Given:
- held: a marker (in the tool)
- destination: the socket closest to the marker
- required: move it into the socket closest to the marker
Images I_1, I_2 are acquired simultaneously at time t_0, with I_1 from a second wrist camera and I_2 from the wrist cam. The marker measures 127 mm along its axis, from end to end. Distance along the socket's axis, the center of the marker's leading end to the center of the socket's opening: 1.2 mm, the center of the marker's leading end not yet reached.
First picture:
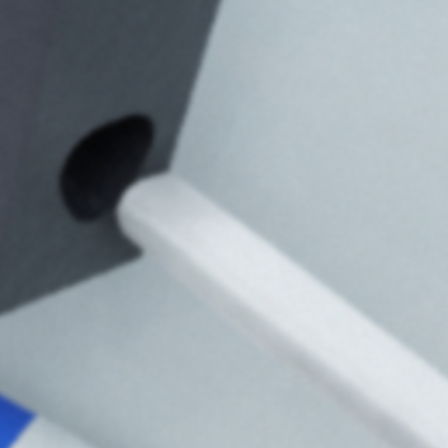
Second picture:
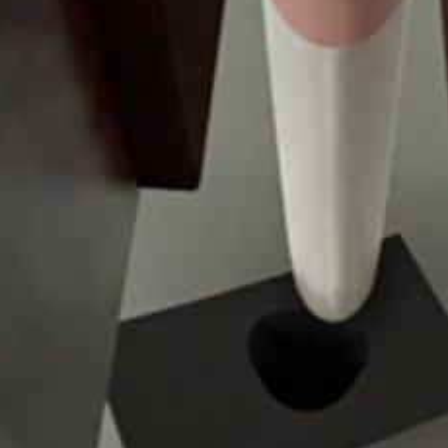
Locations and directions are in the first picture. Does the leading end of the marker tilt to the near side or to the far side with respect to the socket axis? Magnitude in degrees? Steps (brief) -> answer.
Leading end at (143, 202)
50 mm back along its center line: (378, 386)
If it were straight, that would be at (394, 384)
The difference has a component of 9.1 px to the near side
At about 1.66 px/mm, that's 9.1 / 1.66 = 5.5 mm
Its tail end leans asin(5.5 / 50) = 6° that way, so its leading end points to the far side
Answer: far side, 6°
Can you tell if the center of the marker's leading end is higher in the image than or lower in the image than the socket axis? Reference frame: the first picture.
lower
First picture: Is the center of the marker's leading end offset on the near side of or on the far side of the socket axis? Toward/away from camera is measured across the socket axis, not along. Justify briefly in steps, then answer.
The first picture: leading end at (143, 202), socket at (106, 167)
The second picture: leading end at (334, 285), socket at (308, 355)
Let g be the gap along the axis, d the offset away from the first picture's camera, and s the offset downward in the first picture
s ≈ 1.0 mm
In the first picture it looks 7.4 mm out along the axis: 0.87 g + 0.49 d = 7.4
In the second picture it looks 11.5 mm out along the axis: 0.37 g + 0.88 d - 0.28 s = 11.5
Solving: g = 1.3 mm, d = 12.9 mm
Answer: far side
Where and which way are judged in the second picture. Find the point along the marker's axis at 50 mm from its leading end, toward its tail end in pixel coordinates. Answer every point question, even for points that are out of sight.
(335, 151)
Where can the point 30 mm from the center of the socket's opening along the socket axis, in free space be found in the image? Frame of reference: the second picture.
(302, 274)
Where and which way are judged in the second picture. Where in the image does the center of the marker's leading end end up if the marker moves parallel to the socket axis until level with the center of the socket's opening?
(334, 289)
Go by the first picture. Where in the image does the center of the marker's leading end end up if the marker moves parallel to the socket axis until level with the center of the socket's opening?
(137, 198)
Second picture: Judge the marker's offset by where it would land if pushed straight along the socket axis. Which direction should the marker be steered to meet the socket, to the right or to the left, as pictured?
It should be steered to the left.
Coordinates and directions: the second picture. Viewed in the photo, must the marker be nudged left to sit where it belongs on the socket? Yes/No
Yes
